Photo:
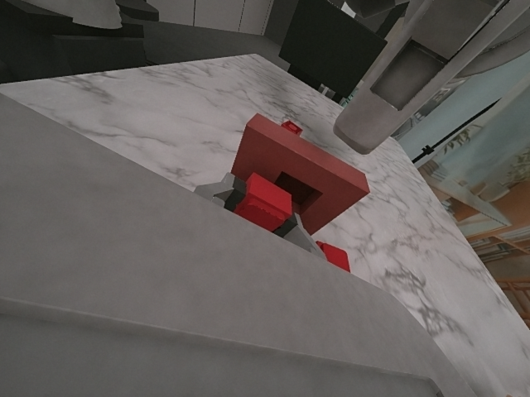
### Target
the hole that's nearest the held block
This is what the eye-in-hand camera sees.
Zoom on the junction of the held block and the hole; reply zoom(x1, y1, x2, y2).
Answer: zoom(210, 100, 410, 300)
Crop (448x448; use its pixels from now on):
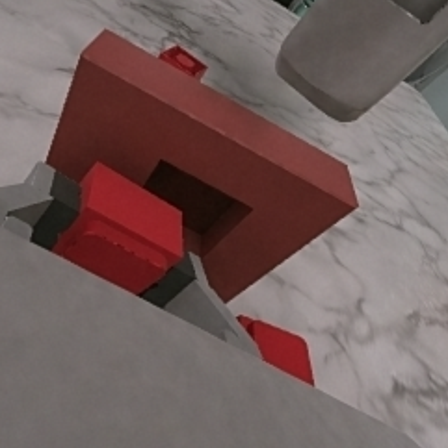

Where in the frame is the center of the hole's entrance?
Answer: (181, 216)

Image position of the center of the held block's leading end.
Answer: (113, 216)

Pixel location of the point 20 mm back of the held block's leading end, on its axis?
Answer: (105, 264)

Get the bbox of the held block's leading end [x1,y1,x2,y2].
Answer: [48, 160, 182, 259]

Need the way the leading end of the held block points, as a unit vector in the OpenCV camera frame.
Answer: [0.09, -0.71, 0.70]

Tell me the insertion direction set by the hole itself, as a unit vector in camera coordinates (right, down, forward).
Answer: [0.26, -0.67, 0.70]

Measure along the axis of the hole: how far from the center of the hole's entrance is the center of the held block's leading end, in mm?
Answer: 6 mm

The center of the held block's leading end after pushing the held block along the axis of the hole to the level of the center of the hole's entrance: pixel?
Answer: (118, 203)

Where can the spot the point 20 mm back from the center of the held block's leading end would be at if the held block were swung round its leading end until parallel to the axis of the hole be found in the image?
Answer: (93, 261)

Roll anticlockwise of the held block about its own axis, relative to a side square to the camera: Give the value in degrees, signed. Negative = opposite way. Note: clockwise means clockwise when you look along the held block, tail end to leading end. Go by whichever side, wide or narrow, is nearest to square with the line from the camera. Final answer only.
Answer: -27

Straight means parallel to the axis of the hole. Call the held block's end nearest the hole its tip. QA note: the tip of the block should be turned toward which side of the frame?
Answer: Right

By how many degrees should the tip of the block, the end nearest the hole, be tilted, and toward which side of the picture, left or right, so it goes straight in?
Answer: 10° to the right

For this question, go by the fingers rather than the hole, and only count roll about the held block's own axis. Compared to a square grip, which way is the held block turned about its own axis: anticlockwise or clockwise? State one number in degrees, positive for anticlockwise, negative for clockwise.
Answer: 2

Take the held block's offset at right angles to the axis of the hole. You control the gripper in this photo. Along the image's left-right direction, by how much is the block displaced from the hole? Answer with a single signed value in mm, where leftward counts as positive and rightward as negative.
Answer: +21 mm

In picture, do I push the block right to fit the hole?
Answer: Yes

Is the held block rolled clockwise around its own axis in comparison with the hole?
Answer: yes

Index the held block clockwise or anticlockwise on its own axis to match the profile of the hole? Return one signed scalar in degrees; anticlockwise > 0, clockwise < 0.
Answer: 11
